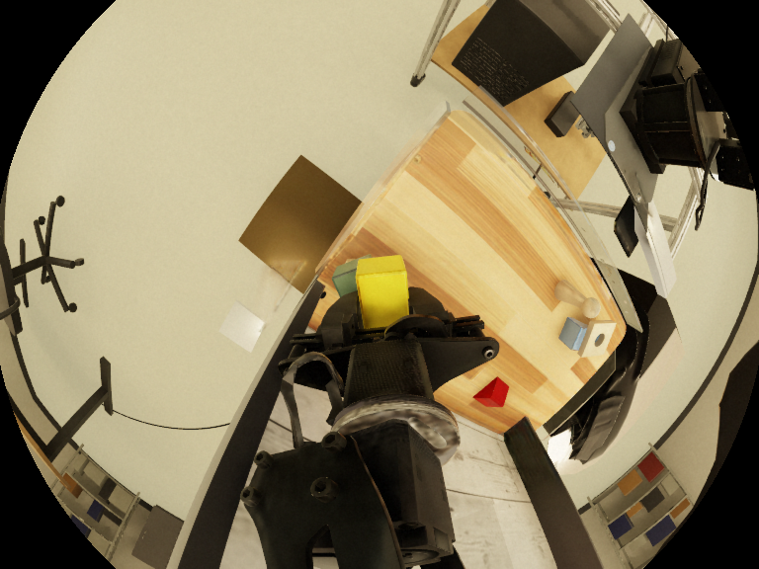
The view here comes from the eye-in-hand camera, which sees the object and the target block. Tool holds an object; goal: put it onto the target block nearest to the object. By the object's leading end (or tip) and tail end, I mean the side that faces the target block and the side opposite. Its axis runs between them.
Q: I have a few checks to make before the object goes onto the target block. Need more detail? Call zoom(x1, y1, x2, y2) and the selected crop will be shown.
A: zoom(290, 200, 480, 390)
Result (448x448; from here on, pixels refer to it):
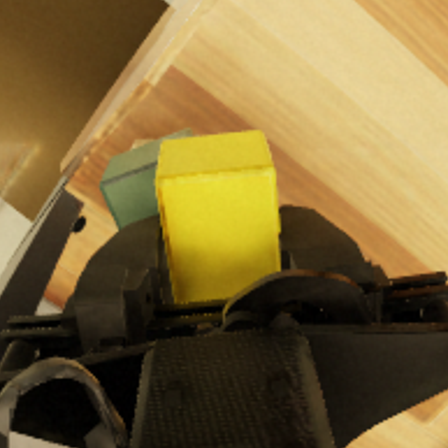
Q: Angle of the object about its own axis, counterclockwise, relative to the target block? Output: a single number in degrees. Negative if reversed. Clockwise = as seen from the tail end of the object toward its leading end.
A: -13
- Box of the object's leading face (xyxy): [160, 127, 279, 324]
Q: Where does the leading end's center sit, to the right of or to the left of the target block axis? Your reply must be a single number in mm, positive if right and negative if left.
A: +17.8
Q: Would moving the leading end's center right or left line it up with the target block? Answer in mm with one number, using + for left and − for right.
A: +17.8
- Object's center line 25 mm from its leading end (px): [227, 277]
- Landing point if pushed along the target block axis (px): [223, 229]
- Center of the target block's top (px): [161, 212]
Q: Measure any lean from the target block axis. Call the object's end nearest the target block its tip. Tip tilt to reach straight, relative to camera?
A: 4° away from the camera.
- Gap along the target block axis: 3.0 mm
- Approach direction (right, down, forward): [-0.03, -0.33, 0.94]
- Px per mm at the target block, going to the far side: 3.2
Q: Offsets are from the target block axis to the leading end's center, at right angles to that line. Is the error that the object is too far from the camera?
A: Yes
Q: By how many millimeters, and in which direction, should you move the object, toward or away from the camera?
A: 5.5 mm toward the camera
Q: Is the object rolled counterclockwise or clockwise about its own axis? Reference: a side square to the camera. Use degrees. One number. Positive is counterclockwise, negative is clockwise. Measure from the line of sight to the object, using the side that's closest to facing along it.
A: +3
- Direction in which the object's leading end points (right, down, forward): [-0.01, -0.40, 0.92]
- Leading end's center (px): [224, 233]
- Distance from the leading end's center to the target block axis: 18.7 mm
